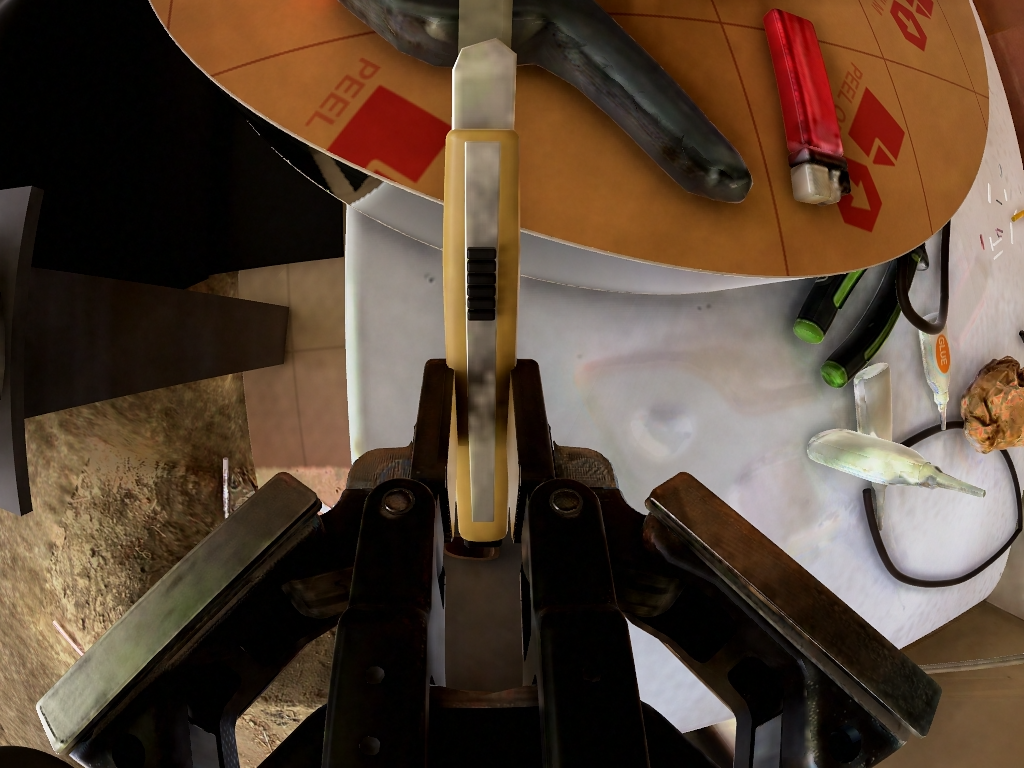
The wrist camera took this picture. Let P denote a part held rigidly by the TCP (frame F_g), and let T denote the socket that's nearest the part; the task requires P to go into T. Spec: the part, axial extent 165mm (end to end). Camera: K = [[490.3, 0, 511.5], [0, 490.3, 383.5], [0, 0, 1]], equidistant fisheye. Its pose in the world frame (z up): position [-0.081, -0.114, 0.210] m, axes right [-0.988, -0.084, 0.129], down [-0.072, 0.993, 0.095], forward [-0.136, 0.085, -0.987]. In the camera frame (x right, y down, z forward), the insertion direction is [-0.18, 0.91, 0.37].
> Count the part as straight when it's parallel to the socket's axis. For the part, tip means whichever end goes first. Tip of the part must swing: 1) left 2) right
1

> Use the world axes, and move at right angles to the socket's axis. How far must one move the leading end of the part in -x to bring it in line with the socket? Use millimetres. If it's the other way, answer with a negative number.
-4

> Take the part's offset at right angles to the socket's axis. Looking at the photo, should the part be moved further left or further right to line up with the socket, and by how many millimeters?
Further left, 4 mm

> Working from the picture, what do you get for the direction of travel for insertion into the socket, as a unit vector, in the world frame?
[0.06, 0.95, -0.30]

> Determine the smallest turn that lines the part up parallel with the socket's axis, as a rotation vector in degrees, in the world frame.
[12, -4, -9]

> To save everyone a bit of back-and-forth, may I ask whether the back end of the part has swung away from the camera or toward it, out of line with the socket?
Toward

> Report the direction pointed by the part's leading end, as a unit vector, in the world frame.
[-0.10, 0.86, -0.50]
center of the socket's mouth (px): [469, 547]
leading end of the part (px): [483, 541]
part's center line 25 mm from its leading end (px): [482, 487]
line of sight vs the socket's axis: 49 deg
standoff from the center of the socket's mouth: 4 mm
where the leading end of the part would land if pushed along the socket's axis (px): [481, 549]
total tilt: 16 deg
